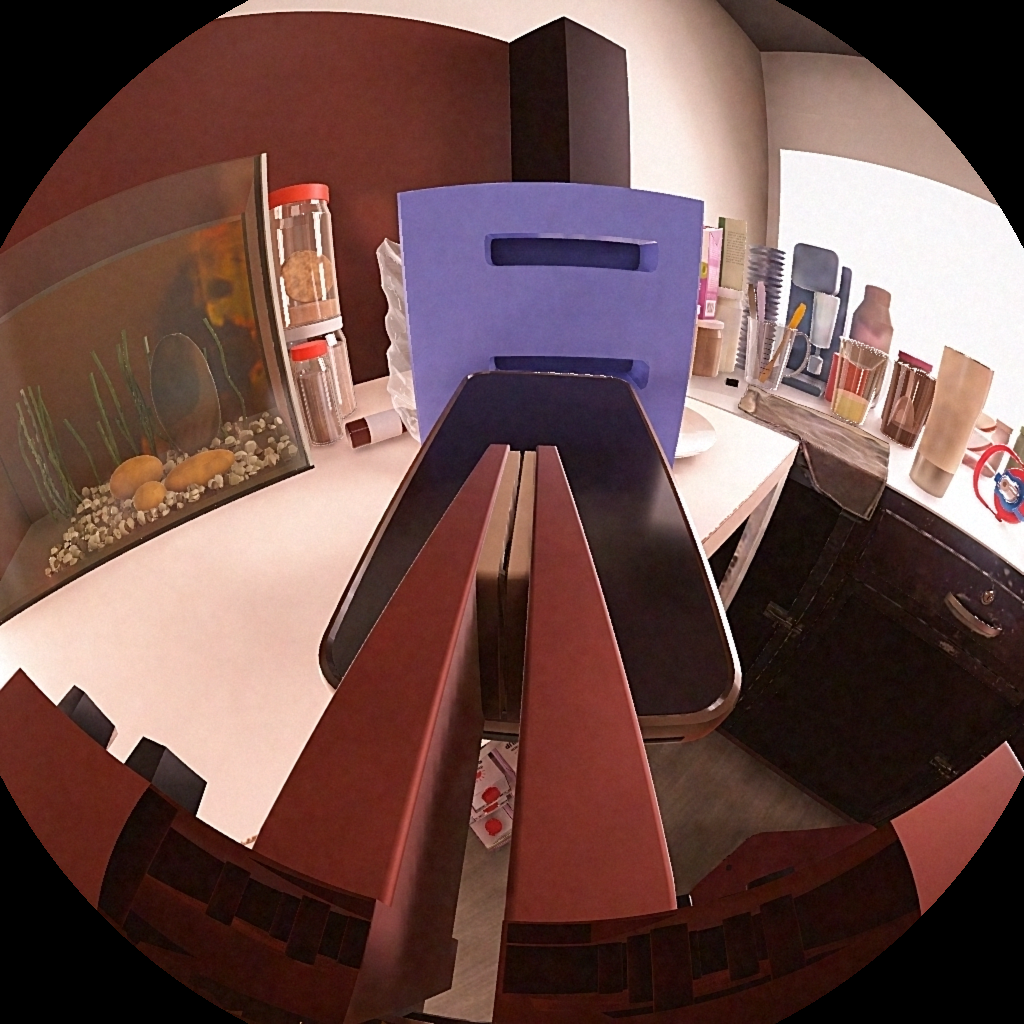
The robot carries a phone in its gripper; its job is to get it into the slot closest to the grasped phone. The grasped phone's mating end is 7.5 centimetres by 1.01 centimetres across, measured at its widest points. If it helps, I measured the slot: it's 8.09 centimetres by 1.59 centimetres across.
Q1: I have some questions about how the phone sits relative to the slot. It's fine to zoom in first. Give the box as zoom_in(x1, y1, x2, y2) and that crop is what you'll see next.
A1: zoom_in(410, 200, 750, 540)
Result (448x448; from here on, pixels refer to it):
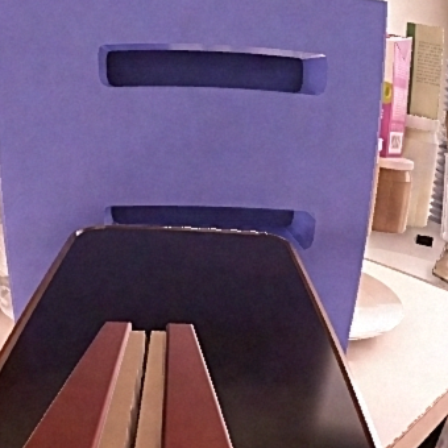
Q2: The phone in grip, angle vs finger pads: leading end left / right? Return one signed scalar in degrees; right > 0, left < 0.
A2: 1
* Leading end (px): (181, 238)
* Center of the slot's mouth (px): (211, 226)
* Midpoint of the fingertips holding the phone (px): (147, 404)
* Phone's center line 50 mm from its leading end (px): (178, 300)
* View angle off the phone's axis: 19 degrees
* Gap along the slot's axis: 1.6 cm
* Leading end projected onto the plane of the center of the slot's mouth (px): (179, 226)
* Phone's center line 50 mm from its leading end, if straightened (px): (190, 292)
